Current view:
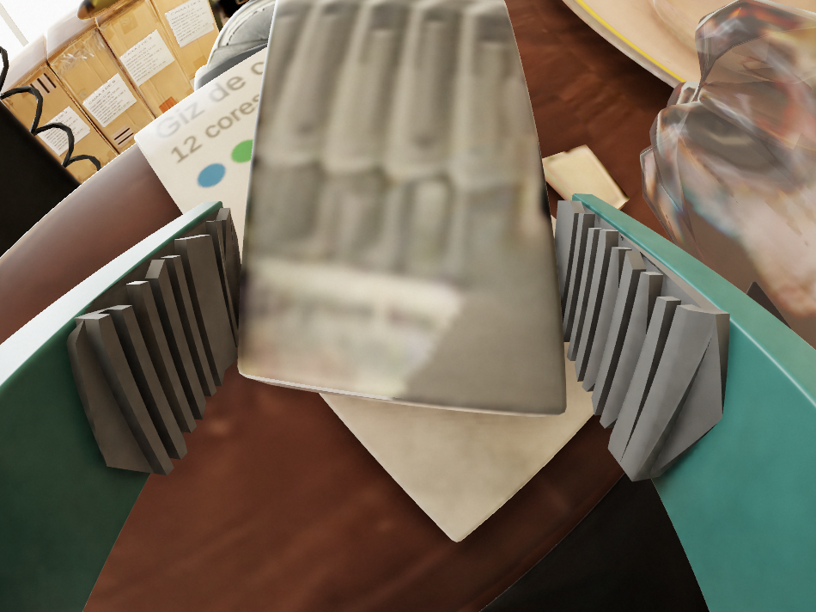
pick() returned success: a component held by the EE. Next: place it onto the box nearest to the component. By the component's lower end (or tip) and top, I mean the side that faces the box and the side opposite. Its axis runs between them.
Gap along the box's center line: 23.5 mm
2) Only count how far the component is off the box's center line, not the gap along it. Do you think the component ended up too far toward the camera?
Yes
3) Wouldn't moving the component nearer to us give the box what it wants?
No
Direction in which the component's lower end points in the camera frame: [0.07, 0.20, 0.98]
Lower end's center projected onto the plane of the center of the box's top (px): [400, 237]
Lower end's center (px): [398, 187]
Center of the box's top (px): [350, 203]
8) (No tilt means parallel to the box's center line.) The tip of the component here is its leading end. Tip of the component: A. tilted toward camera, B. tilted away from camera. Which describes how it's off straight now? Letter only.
B
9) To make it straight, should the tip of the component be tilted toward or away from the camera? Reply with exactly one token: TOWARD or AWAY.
TOWARD
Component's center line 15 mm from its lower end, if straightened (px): [396, 143]
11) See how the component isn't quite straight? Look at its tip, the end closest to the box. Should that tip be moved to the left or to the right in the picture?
Left
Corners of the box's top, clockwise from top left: [131, 135], [302, 25], [666, 325], [449, 558]
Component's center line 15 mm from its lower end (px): [396, 155]
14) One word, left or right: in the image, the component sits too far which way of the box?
right
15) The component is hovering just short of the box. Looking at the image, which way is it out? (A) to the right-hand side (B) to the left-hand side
A
